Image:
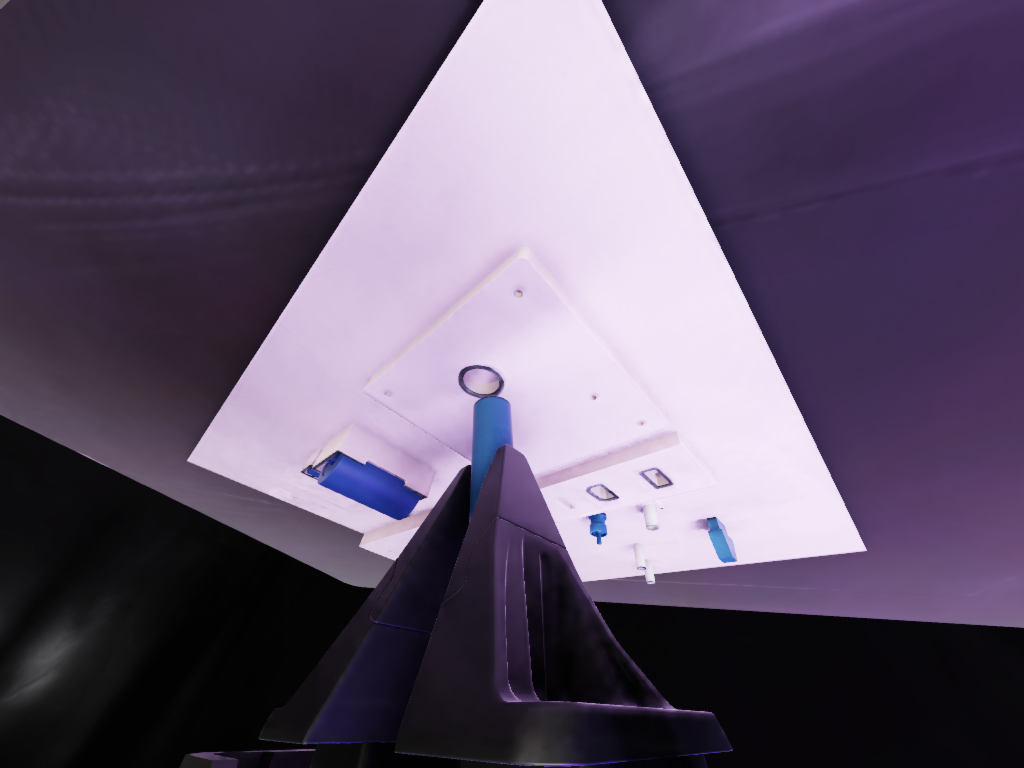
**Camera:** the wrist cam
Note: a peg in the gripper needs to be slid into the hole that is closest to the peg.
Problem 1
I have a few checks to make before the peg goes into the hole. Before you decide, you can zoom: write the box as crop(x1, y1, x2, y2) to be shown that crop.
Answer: crop(420, 330, 560, 470)
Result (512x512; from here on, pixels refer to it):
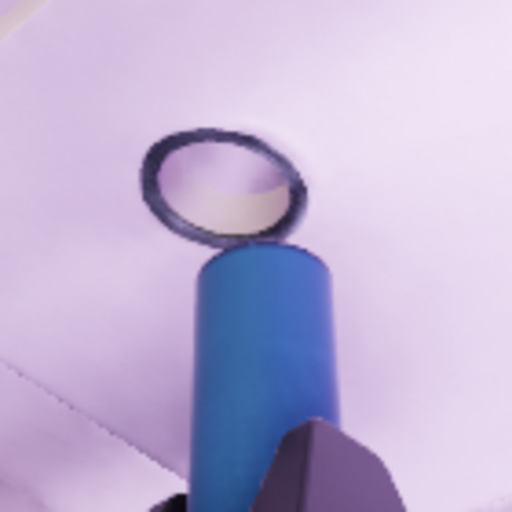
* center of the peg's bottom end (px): [264, 282]
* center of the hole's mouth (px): [223, 192]
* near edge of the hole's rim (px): [233, 144]
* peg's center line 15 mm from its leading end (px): [266, 392]
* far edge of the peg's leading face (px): [253, 323]
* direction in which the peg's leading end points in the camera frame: [-0.05, -0.74, 0.67]
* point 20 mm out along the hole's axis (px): [191, 312]
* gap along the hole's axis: 17.0 mm
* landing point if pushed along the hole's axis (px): [286, 180]
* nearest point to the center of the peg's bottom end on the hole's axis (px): [196, 292]
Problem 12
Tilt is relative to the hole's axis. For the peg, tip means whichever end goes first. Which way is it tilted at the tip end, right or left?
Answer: left
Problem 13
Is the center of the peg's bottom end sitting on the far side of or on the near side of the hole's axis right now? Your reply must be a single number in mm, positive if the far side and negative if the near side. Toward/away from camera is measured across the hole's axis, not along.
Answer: -4.6
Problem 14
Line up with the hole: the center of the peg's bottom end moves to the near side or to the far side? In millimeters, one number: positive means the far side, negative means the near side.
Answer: 4.6
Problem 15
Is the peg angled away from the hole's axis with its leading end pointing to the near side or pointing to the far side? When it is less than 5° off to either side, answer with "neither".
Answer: neither
